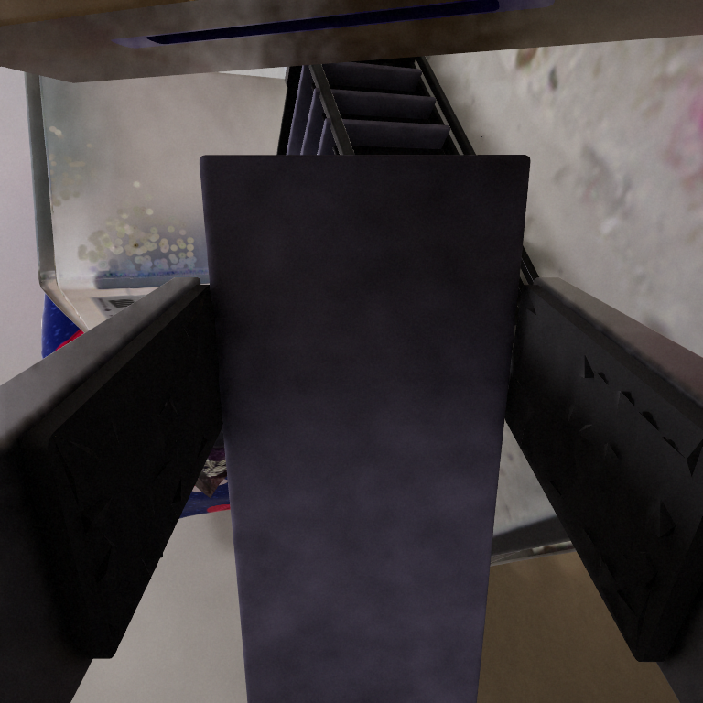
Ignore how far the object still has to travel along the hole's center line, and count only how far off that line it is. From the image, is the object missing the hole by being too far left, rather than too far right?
No

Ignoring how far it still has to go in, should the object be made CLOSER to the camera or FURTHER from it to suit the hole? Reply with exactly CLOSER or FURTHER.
CLOSER

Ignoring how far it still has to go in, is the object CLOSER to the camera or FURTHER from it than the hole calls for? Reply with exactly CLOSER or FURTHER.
FURTHER

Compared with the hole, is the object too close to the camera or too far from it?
Too far
